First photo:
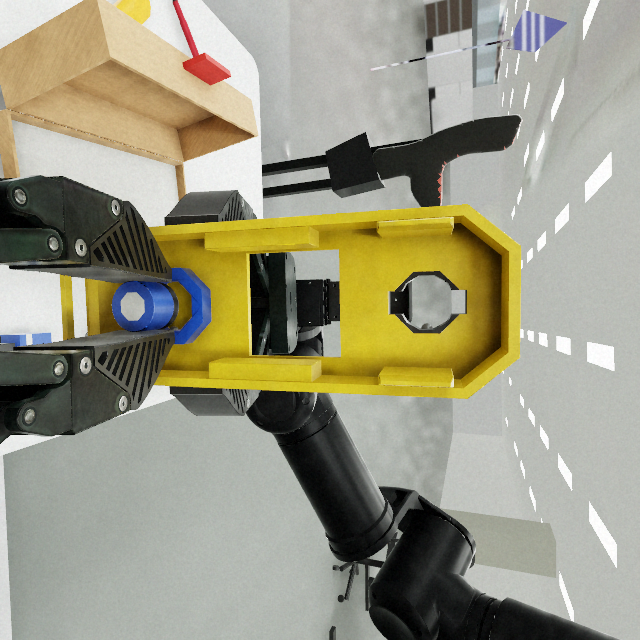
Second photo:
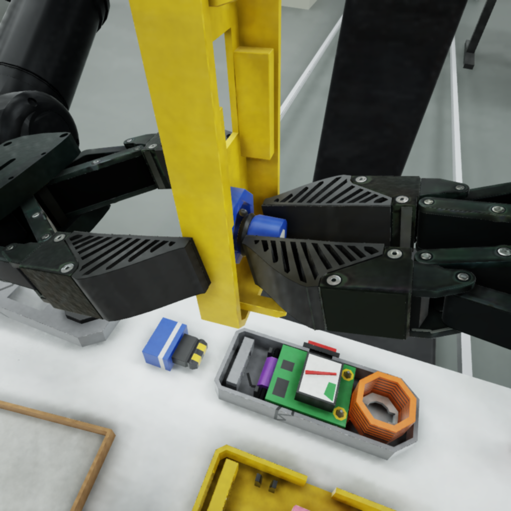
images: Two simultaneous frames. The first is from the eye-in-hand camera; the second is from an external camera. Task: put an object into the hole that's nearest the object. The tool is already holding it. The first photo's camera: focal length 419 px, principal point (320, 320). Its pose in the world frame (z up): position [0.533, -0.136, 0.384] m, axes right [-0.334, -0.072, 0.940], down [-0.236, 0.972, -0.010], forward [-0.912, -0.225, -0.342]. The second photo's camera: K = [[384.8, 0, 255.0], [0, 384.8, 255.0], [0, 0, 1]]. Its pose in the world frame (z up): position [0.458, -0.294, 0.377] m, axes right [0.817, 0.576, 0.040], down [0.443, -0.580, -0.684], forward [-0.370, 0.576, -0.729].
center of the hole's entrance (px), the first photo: (168, 306)
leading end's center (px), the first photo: (161, 305)
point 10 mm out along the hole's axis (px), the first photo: (154, 306)
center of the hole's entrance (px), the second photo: (242, 228)
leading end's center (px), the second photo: (243, 234)
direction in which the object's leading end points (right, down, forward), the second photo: [-0.95, -0.21, 0.24]
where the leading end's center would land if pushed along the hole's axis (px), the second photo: (242, 233)
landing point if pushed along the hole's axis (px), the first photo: (162, 305)

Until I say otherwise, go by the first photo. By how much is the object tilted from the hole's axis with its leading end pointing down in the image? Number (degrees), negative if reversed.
1

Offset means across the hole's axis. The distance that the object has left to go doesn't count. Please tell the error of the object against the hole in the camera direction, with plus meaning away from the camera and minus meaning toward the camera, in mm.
+3 mm

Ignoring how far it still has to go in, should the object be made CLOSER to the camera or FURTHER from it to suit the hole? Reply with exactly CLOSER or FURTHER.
CLOSER

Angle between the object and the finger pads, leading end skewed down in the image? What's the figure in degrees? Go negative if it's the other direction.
0
